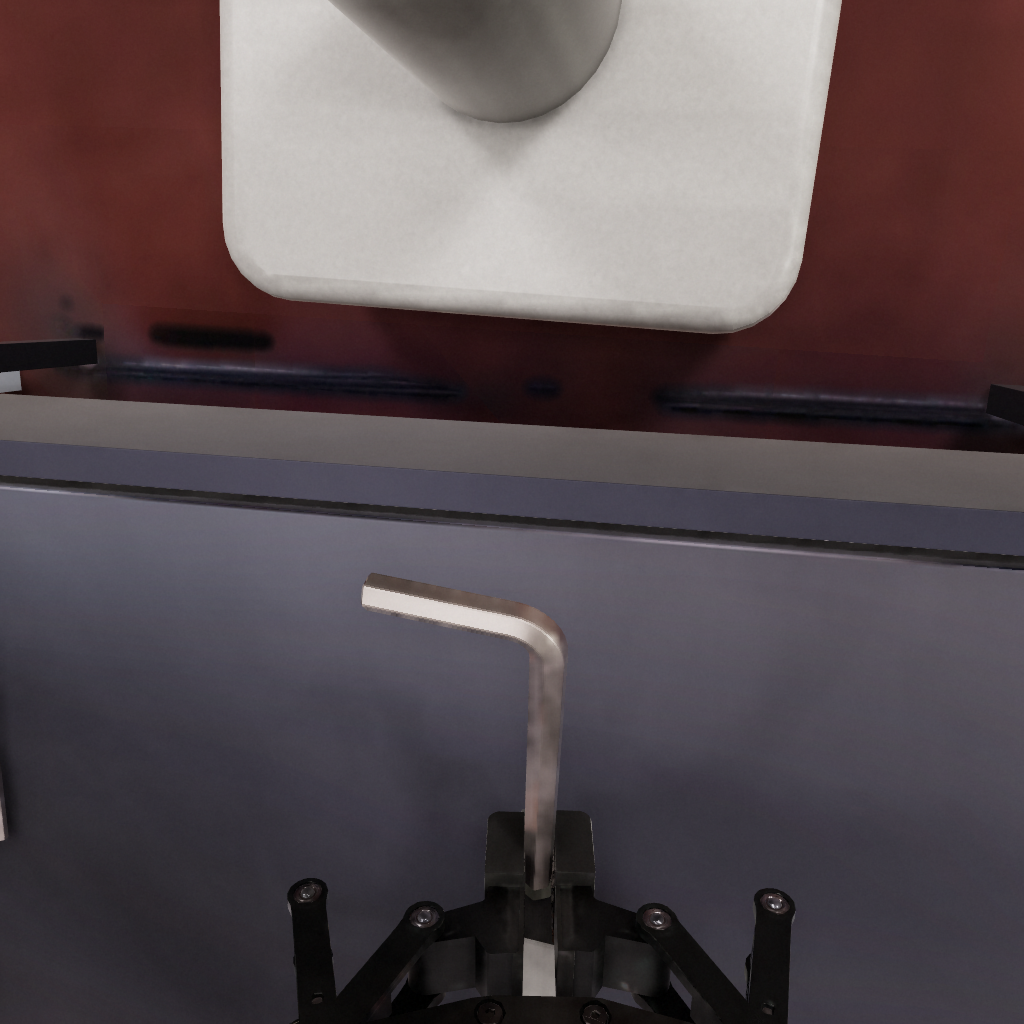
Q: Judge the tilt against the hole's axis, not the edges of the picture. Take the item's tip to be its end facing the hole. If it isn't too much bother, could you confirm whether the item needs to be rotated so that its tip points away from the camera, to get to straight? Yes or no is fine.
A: No
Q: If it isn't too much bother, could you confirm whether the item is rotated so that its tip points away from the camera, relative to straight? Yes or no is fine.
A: Yes
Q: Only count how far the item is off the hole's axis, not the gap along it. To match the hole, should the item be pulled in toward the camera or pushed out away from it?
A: Pushed out
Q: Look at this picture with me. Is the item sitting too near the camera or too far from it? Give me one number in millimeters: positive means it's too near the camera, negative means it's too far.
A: +5 mm
